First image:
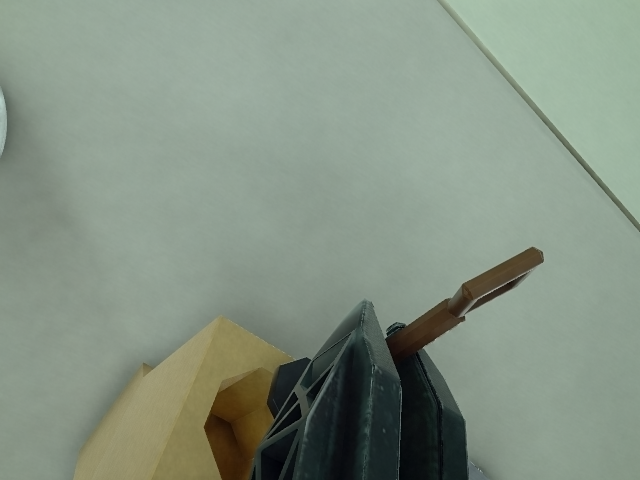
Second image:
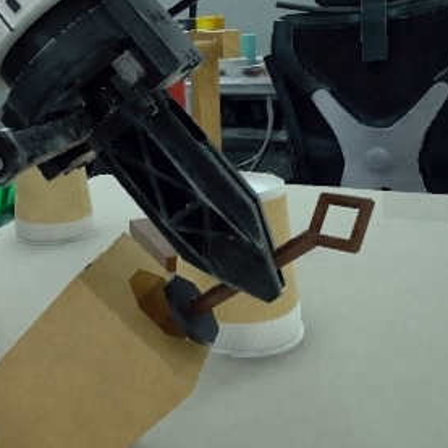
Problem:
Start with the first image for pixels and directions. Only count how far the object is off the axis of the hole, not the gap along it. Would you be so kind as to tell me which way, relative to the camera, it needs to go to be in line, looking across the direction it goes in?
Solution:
Toward the camera
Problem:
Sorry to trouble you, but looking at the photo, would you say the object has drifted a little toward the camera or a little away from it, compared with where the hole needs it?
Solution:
away
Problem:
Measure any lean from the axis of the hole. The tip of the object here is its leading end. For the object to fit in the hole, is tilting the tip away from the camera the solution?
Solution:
Yes
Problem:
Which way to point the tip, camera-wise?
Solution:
Away from the camera.
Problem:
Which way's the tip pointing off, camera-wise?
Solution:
Toward the camera.
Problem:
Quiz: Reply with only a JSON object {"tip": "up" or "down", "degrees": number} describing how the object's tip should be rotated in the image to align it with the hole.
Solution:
{"tip": "up", "degrees": 7}
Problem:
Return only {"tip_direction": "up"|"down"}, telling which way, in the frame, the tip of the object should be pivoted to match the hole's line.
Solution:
{"tip_direction": "up"}
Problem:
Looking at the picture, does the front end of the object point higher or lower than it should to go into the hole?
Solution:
lower
